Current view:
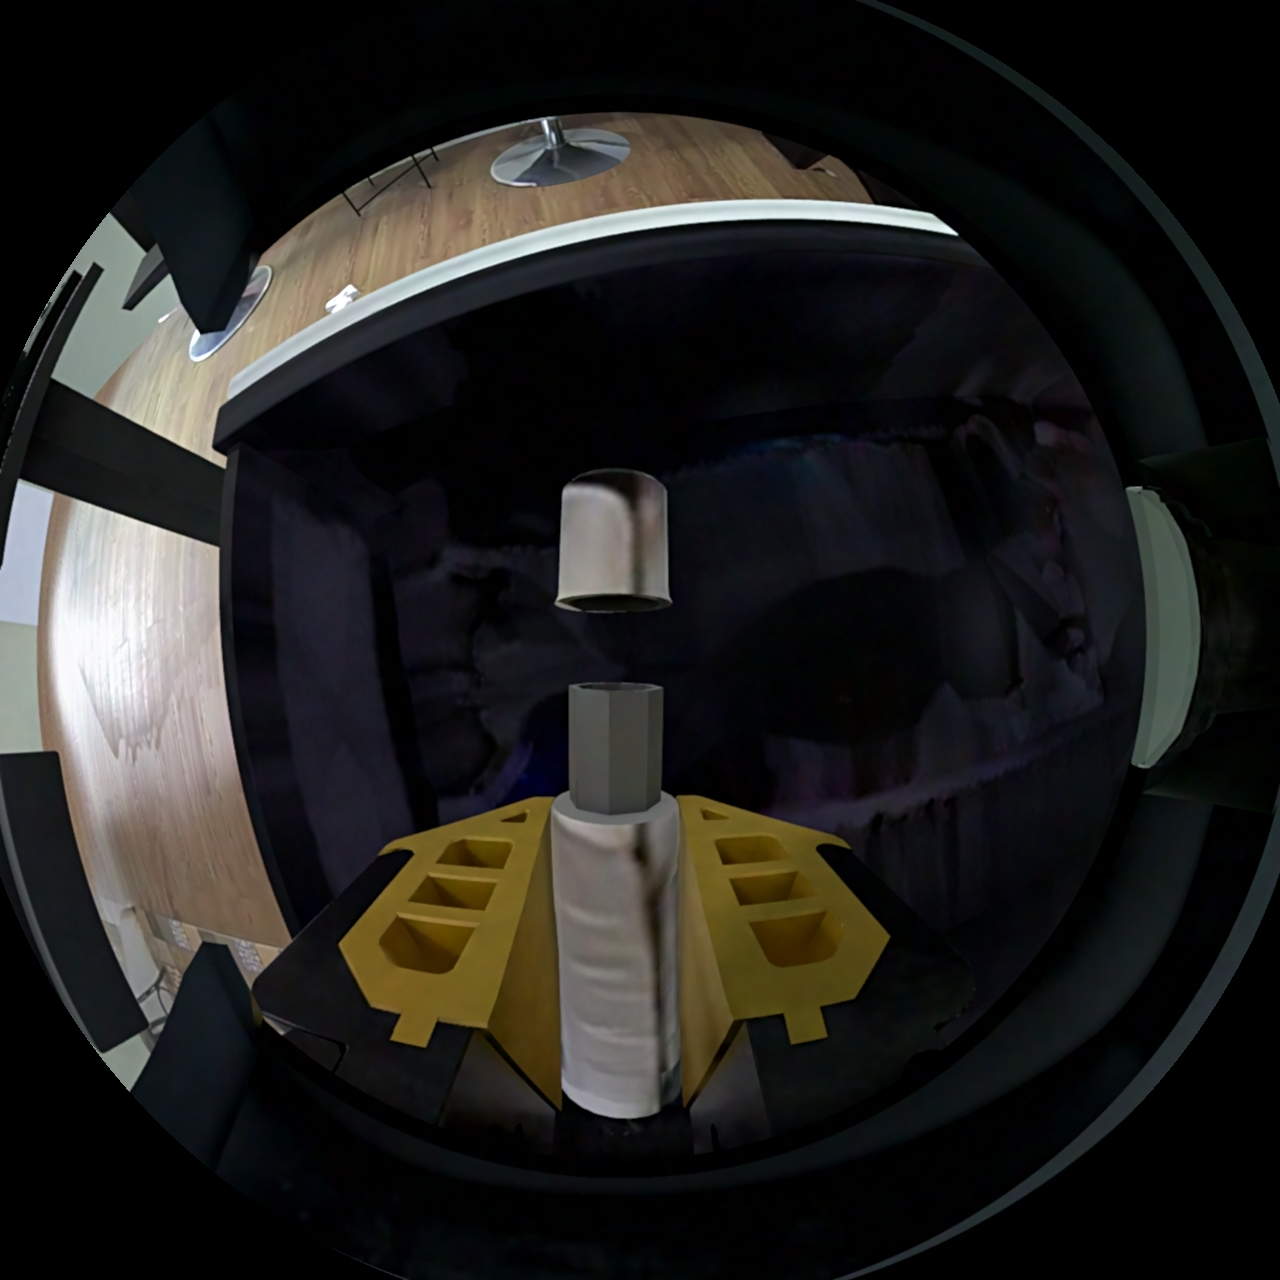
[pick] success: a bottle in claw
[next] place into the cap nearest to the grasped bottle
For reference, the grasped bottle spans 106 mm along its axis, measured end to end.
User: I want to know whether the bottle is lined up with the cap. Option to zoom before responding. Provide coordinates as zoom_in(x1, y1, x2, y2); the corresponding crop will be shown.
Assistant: zoom_in(290, 480, 910, 1100)
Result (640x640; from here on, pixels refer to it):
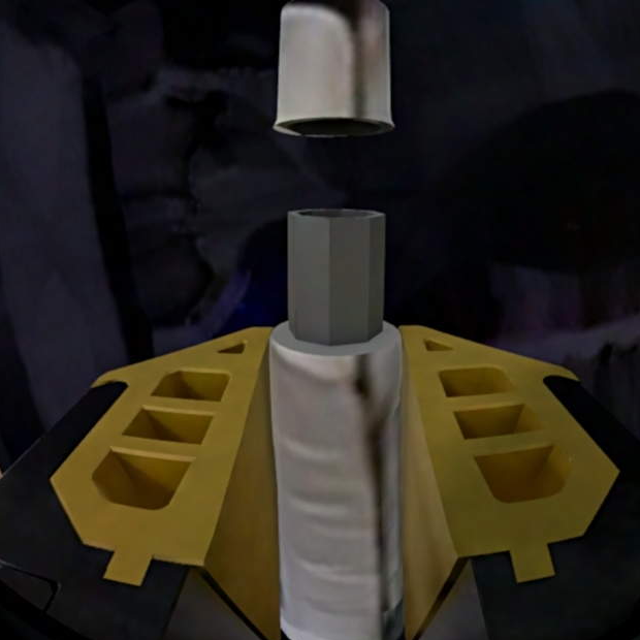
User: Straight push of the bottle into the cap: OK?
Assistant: Not yet. Swing the bottle's rear end 4° toward the viewer, pivoting on its leading end. Move the bottle 7 mm away from the viewer. Then slide it straight in.
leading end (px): (336, 212)
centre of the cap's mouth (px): (334, 128)
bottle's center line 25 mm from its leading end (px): (336, 346)
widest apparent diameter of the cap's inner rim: 96 px
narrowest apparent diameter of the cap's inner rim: 16 px
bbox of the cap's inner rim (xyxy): [286, 119, 381, 135]
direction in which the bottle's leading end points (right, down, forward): [0.01, -1.00, 0.01]
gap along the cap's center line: 16 mm
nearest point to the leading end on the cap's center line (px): (334, 212)
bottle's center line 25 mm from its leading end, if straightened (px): (337, 349)
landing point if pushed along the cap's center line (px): (336, 121)
